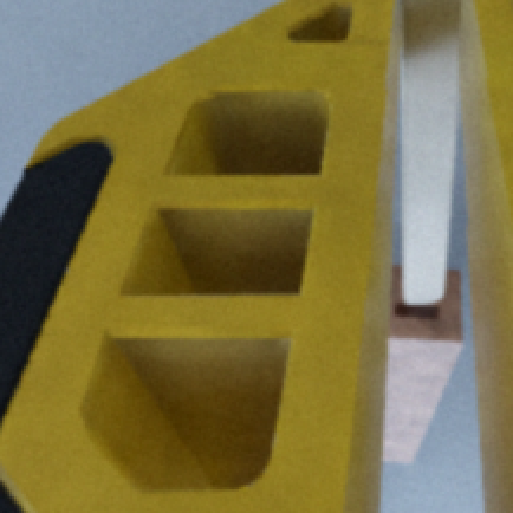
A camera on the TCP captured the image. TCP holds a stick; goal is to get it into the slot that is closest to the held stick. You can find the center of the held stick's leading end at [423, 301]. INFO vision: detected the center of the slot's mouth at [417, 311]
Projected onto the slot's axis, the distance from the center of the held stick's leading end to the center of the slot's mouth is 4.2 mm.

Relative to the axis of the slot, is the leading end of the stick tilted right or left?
Right
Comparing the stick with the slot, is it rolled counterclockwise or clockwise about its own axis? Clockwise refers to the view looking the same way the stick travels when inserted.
Counterclockwise
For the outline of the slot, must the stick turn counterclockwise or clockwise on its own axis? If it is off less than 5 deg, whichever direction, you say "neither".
Clockwise
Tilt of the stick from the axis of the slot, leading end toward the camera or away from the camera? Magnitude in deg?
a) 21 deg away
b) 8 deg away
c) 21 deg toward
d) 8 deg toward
b
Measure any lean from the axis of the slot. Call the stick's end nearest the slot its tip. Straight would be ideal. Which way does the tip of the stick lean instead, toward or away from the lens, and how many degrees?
Away from the lens, 8°
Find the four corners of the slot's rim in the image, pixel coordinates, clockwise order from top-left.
[395, 303], [440, 306], [440, 319], [395, 316]
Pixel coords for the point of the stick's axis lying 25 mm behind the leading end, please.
[425, 236]
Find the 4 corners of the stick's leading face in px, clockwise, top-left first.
[405, 299], [440, 294], [441, 302], [406, 307]
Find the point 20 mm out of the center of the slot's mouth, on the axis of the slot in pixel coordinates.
[438, 250]
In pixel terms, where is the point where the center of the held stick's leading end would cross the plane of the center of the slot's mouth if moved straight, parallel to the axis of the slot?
[419, 313]
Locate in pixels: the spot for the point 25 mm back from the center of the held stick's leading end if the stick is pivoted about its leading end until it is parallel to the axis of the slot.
[451, 220]
